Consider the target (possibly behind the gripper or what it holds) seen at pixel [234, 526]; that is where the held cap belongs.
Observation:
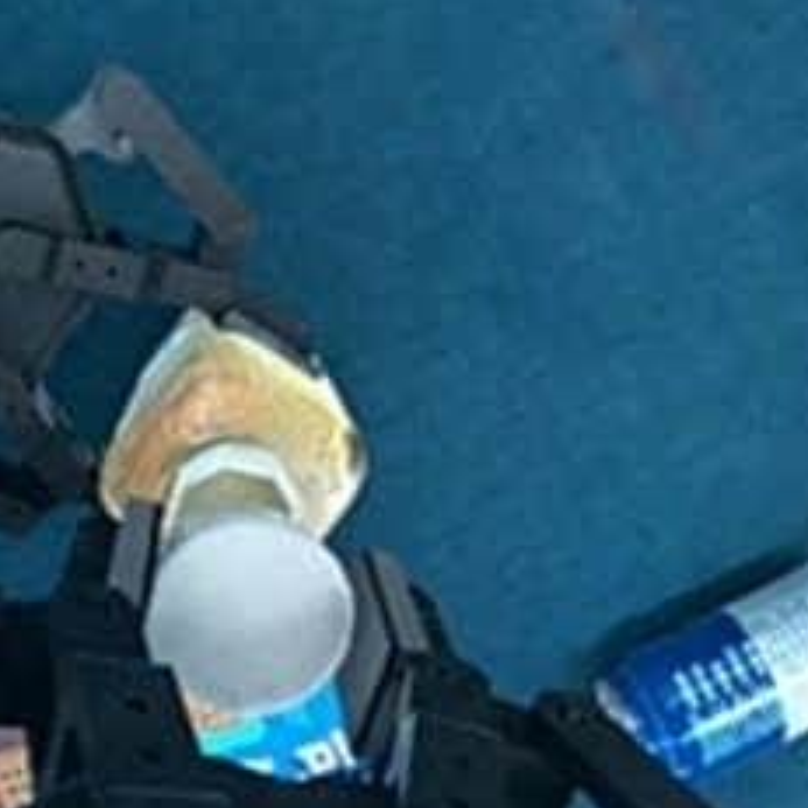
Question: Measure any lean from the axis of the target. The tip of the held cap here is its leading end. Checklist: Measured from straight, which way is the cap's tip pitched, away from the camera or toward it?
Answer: The tip is pitched 12° away from the camera.
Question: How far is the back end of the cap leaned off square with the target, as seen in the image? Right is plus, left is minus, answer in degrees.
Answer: 6°
